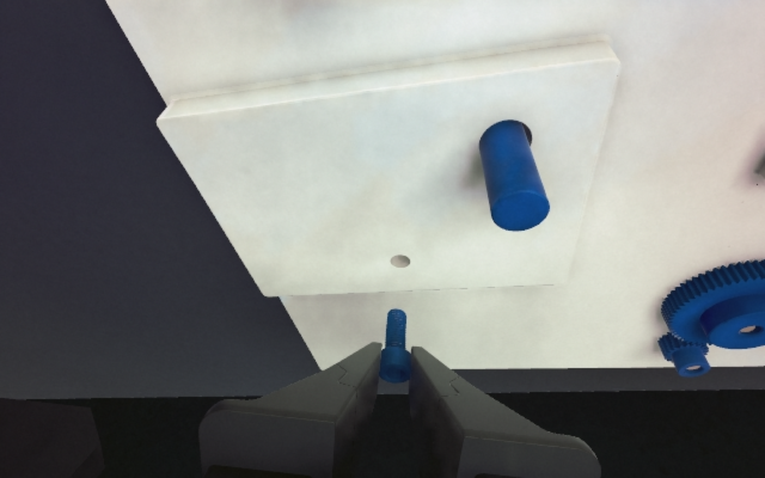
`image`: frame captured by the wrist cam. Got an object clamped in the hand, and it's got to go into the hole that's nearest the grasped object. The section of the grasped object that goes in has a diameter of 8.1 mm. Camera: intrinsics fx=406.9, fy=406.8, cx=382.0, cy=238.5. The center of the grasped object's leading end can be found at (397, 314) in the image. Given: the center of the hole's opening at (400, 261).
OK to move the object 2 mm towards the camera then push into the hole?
No. Swing the object's back end 7.6° away from the camera, pivoting on its leading end. Then make that move, and push it straight in.
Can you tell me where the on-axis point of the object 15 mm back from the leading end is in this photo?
(396, 344)
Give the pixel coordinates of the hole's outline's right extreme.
(410, 262)
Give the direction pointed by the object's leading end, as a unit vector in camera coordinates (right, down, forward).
[0.06, -0.63, 0.78]
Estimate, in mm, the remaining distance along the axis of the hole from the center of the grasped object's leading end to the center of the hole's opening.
28 mm
